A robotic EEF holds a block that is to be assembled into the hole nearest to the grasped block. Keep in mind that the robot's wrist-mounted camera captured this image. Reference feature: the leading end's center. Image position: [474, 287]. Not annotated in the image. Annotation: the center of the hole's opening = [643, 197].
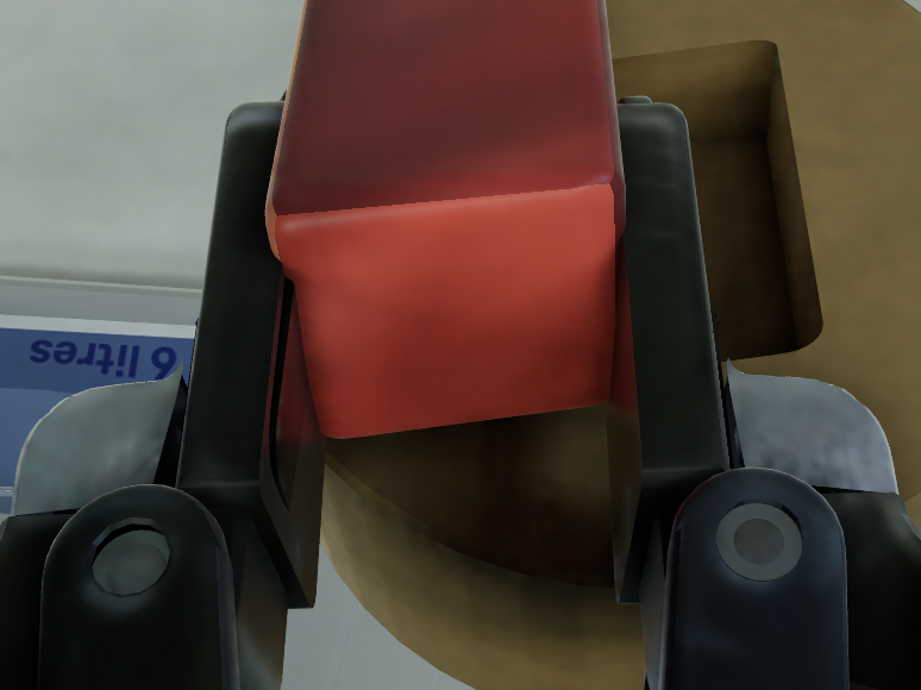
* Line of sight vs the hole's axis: 37°
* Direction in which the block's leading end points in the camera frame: [0.02, 0.78, 0.63]
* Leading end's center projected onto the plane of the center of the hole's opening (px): [478, 318]
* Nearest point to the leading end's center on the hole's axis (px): [644, 165]
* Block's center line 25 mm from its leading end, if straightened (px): [453, 119]
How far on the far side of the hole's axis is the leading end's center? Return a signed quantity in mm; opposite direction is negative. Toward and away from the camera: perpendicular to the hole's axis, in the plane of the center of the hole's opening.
-14
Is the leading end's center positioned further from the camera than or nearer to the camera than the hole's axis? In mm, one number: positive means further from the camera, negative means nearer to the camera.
-14
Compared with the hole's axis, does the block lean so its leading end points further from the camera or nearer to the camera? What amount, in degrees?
Nearer, 11°
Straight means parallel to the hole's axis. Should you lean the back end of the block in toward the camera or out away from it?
toward
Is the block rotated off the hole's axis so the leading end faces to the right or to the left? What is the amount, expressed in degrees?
Right, 1°
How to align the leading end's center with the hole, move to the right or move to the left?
Right
